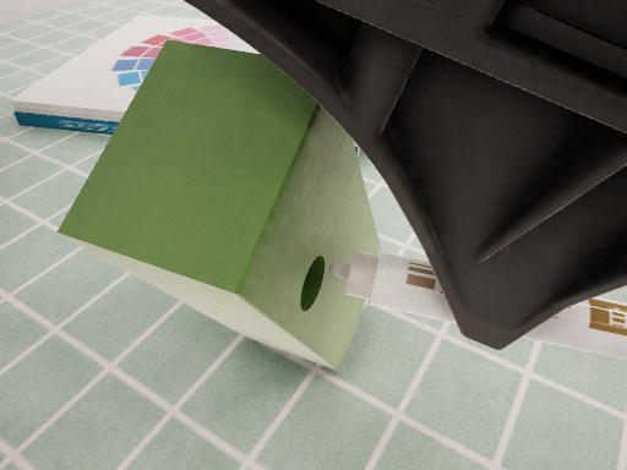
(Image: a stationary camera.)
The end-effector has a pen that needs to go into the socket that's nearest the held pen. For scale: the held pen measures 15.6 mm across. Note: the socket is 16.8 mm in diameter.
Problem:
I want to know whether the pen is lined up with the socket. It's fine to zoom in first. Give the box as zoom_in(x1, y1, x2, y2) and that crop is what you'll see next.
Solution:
zoom_in(240, 160, 460, 380)
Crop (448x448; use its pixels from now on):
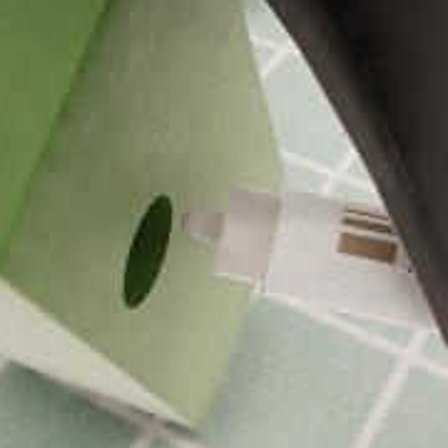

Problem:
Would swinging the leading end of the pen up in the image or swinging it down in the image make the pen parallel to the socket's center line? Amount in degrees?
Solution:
up, 5 degrees

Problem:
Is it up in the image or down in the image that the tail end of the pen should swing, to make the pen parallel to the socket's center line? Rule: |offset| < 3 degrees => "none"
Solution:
down

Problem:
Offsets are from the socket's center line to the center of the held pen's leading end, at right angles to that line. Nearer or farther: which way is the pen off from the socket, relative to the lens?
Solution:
Farther

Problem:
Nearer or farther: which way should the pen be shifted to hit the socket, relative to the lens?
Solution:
Nearer

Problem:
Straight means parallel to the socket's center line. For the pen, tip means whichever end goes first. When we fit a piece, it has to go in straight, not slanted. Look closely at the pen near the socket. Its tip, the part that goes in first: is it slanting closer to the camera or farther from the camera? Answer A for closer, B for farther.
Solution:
A

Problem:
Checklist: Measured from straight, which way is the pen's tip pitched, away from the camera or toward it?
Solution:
The tip is pitched 13° toward the camera.
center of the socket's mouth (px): (148, 251)
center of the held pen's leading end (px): (181, 219)
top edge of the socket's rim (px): (166, 195)
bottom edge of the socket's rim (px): (131, 309)
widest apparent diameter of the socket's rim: 119 px
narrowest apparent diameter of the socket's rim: 35 px
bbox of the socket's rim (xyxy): [123, 194, 172, 309]
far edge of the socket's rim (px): (165, 255)
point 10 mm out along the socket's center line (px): (214, 272)
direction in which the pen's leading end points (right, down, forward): [-0.97, -0.20, 0.11]
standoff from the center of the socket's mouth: 3 mm
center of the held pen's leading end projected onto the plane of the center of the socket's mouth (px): (164, 214)
